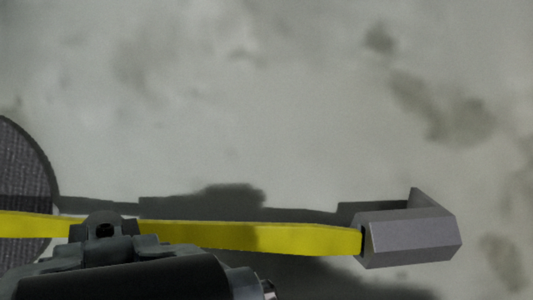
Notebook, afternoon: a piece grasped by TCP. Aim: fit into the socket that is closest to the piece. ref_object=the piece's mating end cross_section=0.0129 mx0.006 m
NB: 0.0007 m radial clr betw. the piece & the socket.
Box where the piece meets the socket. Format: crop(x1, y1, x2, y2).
crop(270, 130, 440, 300)
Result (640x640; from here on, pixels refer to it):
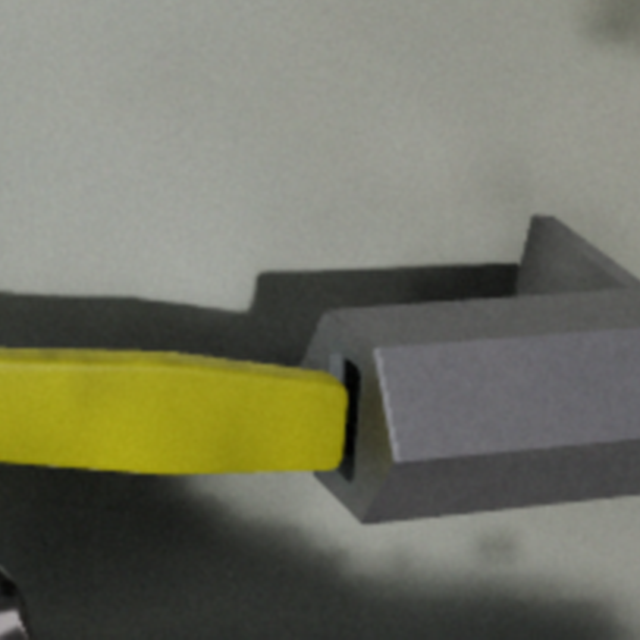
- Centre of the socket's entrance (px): (341, 415)
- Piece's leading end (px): (339, 421)
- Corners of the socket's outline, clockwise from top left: (331, 346), (361, 369), (352, 486), (323, 458)
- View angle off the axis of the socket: 64 degrees
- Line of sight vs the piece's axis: 72 degrees
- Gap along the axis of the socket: 2 mm
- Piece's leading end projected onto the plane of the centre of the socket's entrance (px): (356, 420)
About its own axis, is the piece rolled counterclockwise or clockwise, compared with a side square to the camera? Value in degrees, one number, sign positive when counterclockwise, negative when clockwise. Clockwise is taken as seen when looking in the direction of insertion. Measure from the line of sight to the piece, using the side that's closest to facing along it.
-17
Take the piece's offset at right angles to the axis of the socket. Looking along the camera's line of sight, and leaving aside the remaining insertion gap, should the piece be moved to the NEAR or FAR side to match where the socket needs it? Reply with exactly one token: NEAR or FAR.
FAR
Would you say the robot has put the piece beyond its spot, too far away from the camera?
No
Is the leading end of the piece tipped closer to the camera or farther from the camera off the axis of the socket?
Closer
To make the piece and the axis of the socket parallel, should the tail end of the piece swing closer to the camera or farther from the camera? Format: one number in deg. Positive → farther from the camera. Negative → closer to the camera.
-8
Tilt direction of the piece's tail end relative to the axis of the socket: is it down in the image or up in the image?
Up
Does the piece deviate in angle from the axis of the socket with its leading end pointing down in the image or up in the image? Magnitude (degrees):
8 degrees down
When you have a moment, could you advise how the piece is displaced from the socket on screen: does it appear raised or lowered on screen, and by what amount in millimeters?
Lowered, 1 mm
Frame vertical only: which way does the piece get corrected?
Toward the top
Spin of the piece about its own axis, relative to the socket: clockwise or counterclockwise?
Counterclockwise
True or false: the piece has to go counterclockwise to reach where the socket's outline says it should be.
False.
